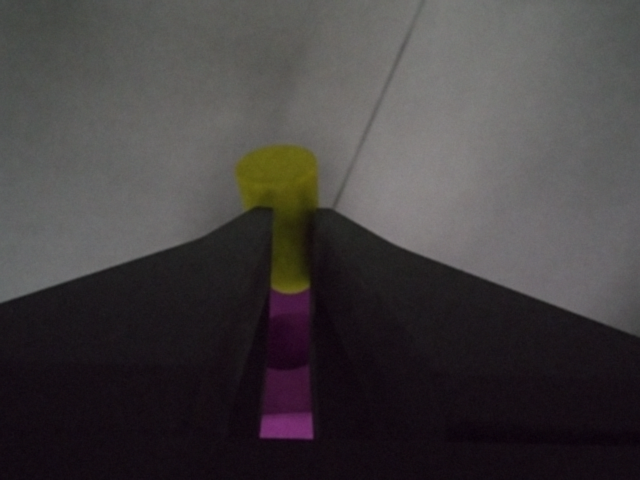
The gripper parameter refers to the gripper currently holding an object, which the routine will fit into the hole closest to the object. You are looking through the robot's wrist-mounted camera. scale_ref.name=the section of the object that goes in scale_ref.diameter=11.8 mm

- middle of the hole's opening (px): (288, 340)
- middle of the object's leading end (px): (293, 286)
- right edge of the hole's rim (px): (328, 333)
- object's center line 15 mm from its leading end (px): (283, 214)
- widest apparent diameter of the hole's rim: 81 px
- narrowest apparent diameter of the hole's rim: 56 px
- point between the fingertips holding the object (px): (292, 242)
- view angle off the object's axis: 52 degrees
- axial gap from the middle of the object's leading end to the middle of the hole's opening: 19.9 mm
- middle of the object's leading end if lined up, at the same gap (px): (275, 261)
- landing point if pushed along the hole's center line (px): (305, 366)

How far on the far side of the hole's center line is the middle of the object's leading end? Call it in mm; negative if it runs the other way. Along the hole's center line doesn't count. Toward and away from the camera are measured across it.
-8.0

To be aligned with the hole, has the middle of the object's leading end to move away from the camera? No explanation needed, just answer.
yes
